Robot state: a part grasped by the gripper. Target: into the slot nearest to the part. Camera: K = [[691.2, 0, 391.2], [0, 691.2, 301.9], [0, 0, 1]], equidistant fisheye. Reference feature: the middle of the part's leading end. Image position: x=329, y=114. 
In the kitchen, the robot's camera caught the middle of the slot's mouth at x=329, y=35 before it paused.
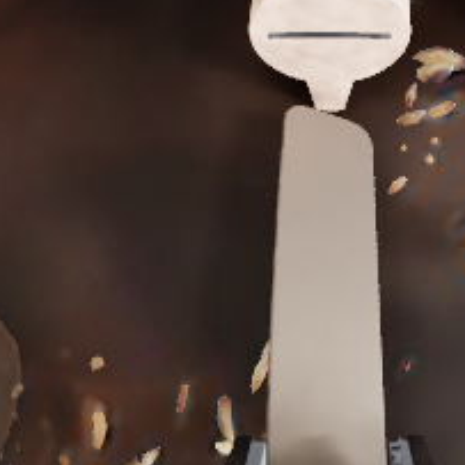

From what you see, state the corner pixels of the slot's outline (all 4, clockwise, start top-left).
x=277, y=32, x=381, y=33, x=380, y=38, x=278, y=38

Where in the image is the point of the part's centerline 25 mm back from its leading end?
x=328, y=182

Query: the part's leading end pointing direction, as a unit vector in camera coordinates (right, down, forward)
[-0.04, -0.89, 0.45]

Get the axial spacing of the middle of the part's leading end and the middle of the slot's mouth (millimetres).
15.7

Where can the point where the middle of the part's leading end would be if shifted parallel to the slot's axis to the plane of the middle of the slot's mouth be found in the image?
x=330, y=73

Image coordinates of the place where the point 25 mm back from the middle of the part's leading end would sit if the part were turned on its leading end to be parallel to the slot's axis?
x=328, y=188

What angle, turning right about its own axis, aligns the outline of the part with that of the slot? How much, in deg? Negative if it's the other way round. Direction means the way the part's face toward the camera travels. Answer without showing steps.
-27

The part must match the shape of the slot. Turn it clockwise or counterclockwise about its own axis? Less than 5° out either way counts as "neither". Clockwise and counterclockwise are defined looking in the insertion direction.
counterclockwise

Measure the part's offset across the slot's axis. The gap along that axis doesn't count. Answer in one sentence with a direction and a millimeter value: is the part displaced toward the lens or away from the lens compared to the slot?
It is displaced 17.9 mm away from the lens.

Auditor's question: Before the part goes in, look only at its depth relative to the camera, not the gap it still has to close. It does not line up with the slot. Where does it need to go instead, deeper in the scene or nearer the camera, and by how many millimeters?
Nearer the camera, 17.9 mm

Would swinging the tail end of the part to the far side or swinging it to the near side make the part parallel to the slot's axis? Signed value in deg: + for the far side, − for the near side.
7
